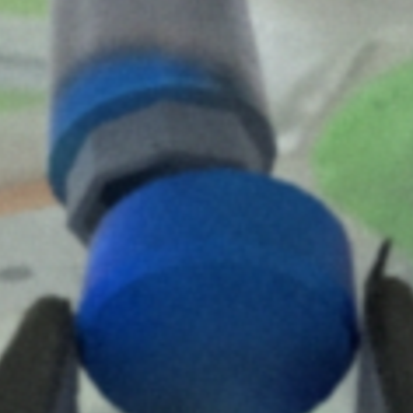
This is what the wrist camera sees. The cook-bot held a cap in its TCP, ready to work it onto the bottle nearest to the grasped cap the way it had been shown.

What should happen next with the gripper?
Tilt the cap's tail end 8° right and 8° farther from the camera, pivoting on its leading end. Move the cap 0.4 cm left and 0.2 cm farther from the camera. Then guide it straight on.
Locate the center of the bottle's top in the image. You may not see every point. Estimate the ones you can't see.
[169, 216]
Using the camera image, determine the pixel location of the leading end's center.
[221, 268]
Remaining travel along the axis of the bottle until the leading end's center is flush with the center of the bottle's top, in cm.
0.8 cm
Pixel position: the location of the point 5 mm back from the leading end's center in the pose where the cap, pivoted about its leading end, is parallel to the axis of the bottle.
[227, 314]
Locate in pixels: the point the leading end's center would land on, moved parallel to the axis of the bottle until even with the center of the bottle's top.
[211, 200]
